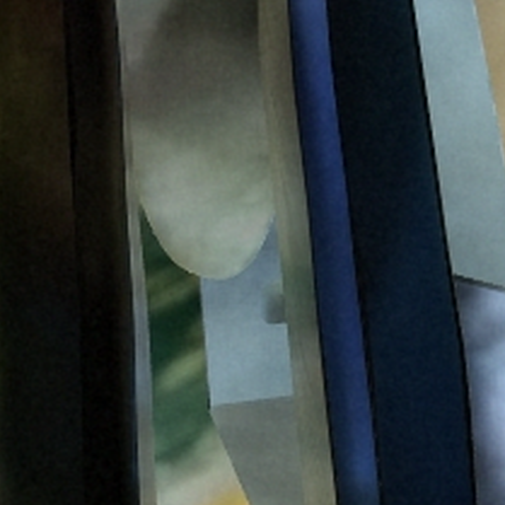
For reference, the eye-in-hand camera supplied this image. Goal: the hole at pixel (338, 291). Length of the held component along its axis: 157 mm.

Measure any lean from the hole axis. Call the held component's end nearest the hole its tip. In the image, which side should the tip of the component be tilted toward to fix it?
Right
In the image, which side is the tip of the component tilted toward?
Left
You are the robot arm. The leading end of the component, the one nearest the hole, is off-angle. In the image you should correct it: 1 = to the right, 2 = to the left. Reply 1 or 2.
1
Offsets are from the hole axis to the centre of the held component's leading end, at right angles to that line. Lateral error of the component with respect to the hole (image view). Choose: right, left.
Left
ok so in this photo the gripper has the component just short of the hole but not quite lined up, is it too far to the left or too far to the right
too far to the left
